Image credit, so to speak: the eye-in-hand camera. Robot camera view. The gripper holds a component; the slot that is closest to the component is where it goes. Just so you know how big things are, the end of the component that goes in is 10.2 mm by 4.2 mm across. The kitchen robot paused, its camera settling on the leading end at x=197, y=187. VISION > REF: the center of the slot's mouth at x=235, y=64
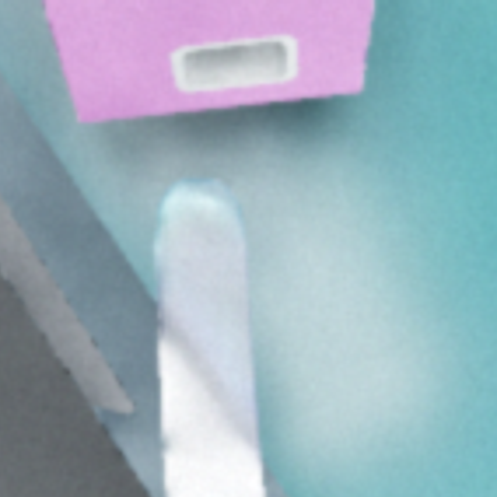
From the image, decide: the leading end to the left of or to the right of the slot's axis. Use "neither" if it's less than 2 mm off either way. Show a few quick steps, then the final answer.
Leading end at x=197, y=187, slot at x=235, y=64
Gap along the axis ≈ 14.7 mm
Pushed straight in, it lands at x=187, y=47
Its miss has a component of 46.4 px to the left
Scale that way ≈ 9.35 px/mm
Offset = 46.4 / 9.35 = 5.0 mm
Answer: left
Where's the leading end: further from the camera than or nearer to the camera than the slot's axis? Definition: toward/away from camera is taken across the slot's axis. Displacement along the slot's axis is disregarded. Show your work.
Leading end at x=197, y=187, slot at x=235, y=64
Gap along the axis ≈ 14.7 mm
Pushed straight in, it lands at x=187, y=47
Its miss has a component of 22.5 px nearer to the camera
Scale that way ≈ 7.24 px/mm
Offset = 22.5 / 7.24 = 3.1 mm
Answer: nearer
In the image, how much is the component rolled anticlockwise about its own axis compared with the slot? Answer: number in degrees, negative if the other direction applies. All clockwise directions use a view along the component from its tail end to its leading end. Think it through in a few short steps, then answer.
Across its leading end, its midline runs from x=161, y=186 to x=232, y=187
Matched to the slot, that would run from x=161, y=190 to x=233, y=183
So it's rolled about 10° clockwise
Answer: -10
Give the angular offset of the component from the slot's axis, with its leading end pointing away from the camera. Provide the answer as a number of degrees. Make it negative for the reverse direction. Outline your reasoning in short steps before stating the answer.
If it were straight, the component would be seen about 58° from end-on
It's seen about 57° from end-on
Its tail end leans 58 - 57 = 1° nearer to the camera, so its leading end points further from the camera
Answer: +1
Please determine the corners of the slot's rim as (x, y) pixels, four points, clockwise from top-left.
x=181, y=51, x=288, y=39, x=287, y=77, x=185, y=88
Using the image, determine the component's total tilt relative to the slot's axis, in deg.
1°
